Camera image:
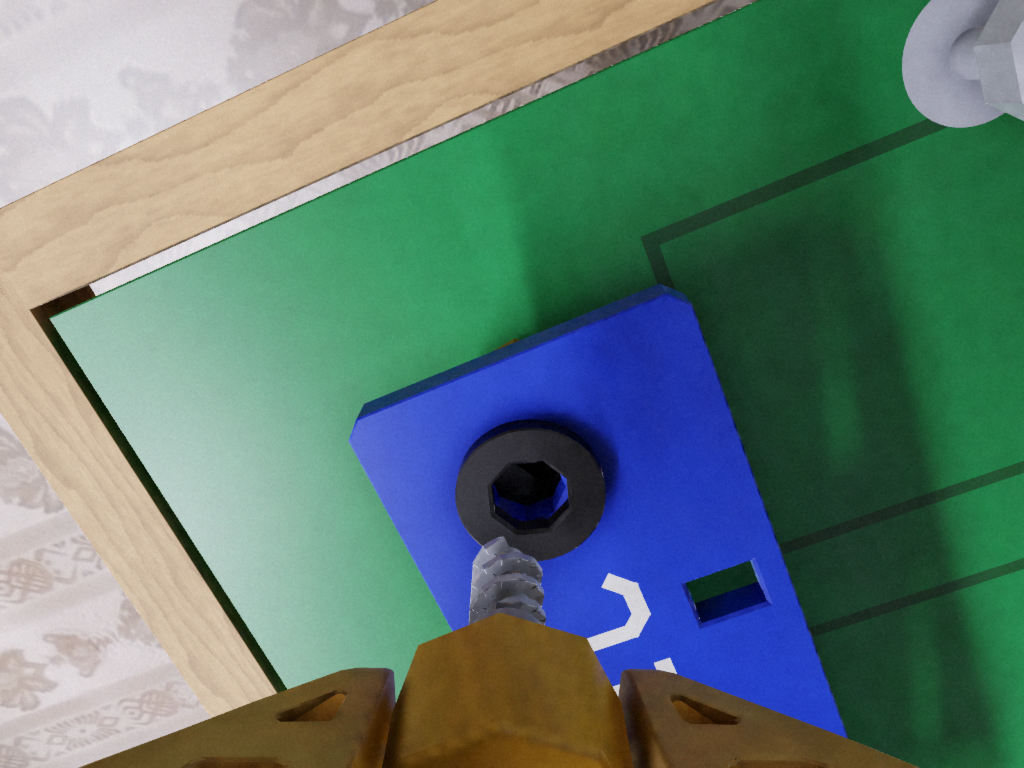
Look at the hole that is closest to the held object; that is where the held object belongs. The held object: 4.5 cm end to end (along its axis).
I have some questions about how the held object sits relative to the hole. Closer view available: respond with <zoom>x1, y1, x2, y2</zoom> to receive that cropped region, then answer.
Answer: <zoom>320, 428, 660, 768</zoom>
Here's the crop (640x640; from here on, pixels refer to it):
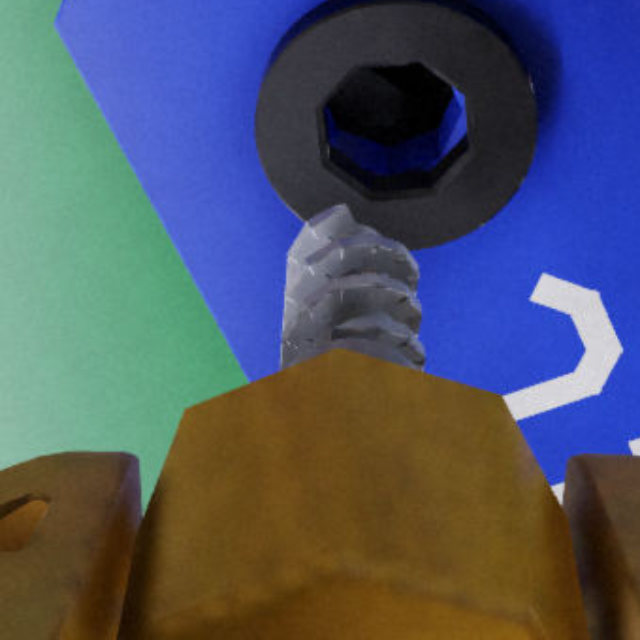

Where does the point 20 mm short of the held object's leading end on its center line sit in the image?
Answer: x=351, y=427

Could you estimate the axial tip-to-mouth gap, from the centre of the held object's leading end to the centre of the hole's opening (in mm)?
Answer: 10.9

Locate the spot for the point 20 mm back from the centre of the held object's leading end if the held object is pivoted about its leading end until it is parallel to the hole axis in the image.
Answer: x=346, y=424

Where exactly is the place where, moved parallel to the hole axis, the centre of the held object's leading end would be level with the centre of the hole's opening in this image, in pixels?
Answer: x=354, y=182

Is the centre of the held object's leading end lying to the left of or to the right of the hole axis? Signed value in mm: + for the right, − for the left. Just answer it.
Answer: -3.5

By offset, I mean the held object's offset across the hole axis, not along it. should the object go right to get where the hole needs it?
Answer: yes

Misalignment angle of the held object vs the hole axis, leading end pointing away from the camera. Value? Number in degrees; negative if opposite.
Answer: -1

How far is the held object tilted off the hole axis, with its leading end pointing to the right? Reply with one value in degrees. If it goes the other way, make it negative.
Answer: -1

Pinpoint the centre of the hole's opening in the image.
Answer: x=395, y=131

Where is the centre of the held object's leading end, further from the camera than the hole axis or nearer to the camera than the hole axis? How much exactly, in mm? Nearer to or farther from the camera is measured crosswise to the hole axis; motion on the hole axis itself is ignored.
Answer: 5.0 mm further

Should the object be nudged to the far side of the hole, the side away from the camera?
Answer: No

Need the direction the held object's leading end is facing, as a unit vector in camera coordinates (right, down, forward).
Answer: [0.00, -0.35, 0.94]

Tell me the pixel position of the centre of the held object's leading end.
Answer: x=351, y=254

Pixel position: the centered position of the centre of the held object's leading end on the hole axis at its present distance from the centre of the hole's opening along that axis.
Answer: x=397, y=199

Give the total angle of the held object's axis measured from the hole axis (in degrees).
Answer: 1
